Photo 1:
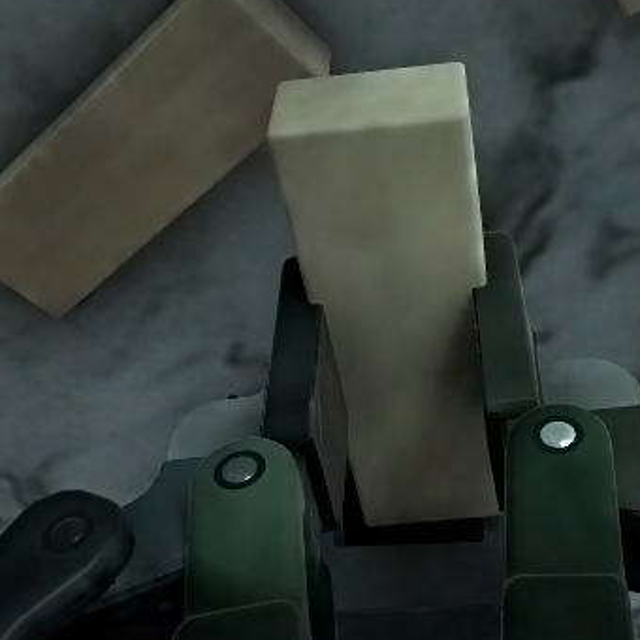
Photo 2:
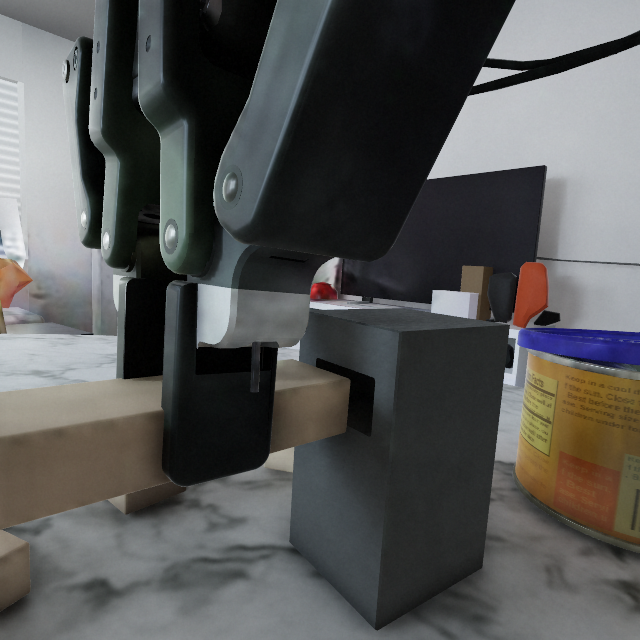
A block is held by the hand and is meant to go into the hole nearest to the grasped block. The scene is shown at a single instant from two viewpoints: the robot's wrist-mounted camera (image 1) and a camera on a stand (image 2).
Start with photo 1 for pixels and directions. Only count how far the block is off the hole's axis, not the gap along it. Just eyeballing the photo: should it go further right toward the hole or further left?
It should go further left.
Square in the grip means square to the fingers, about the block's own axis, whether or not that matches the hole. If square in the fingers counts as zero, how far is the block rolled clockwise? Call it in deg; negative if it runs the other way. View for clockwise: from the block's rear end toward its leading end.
1
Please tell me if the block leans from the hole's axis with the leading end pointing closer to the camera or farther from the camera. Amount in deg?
Farther, 1°
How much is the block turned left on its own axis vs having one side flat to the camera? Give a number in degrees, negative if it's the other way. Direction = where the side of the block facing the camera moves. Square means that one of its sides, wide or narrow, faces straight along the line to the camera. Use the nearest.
7
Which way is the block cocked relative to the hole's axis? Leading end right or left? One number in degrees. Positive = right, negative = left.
6
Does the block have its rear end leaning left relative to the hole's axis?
Yes
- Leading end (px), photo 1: (438, 489)
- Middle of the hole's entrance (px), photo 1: (408, 508)
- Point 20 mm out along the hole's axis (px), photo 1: (404, 427)
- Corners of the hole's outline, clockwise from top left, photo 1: (337, 478), (479, 472), (484, 541), (333, 547)
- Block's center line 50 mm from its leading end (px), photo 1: (396, 258)
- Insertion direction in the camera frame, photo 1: [0.01, 0.78, 0.63]
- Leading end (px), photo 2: (318, 393)
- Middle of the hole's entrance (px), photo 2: (341, 394)
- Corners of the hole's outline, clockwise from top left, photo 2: (316, 357), (375, 378), (371, 437), (313, 407)
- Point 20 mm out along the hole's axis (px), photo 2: (278, 404)
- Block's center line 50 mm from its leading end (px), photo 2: (134, 427)
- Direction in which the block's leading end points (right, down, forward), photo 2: [0.75, -0.03, 0.66]
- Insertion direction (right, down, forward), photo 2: [0.81, -0.03, 0.59]
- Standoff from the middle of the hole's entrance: 0.41 cm
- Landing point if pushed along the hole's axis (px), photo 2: (330, 391)
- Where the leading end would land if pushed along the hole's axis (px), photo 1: (438, 505)
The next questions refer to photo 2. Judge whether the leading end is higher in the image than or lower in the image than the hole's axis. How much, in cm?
Higher, 0.14 cm
